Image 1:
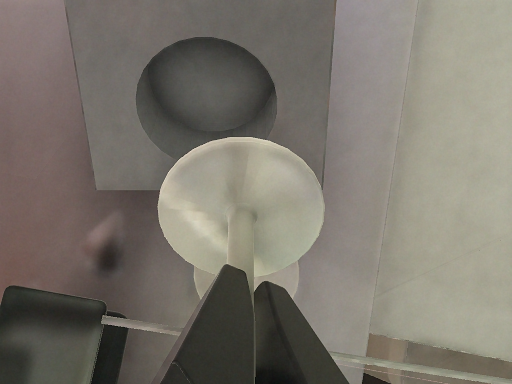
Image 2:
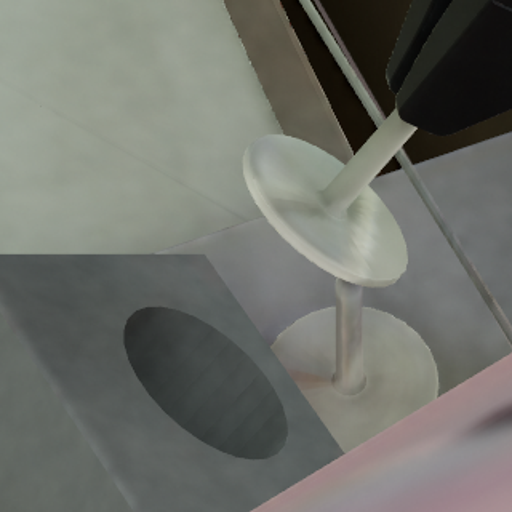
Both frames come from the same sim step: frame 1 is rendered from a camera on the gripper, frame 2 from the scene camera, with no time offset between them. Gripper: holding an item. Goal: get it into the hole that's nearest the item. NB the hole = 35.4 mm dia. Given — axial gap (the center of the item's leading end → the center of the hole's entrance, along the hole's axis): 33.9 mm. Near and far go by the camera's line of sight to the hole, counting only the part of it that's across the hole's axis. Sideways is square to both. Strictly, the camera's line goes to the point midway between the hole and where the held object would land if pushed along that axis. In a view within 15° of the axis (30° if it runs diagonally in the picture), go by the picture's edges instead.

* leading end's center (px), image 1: [241, 209]
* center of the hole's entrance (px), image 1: [206, 106]
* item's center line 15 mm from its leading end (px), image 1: [240, 253]
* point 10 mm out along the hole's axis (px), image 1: [204, 123]
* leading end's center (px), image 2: [322, 214]
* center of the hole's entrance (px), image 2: [206, 382]
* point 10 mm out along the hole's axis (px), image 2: [240, 345]
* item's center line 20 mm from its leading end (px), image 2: [391, 136]
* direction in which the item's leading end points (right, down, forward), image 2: [-0.60, 0.65, 0.46]
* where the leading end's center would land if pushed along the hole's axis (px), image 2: [208, 341]
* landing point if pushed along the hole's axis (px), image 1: [243, 135]
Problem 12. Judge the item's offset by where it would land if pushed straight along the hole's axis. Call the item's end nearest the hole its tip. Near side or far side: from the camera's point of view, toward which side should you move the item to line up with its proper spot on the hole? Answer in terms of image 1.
Near side
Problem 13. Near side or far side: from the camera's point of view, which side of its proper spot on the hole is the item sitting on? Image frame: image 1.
Far side
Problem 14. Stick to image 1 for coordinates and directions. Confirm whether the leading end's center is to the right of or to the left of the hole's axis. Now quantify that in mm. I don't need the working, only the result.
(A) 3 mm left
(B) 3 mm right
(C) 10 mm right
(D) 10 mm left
C
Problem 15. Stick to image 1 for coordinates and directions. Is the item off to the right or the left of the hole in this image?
The right
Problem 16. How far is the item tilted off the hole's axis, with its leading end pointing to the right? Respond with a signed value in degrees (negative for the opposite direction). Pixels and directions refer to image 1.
0
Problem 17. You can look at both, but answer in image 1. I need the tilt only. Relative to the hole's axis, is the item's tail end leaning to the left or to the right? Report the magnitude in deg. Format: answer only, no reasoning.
0 degrees
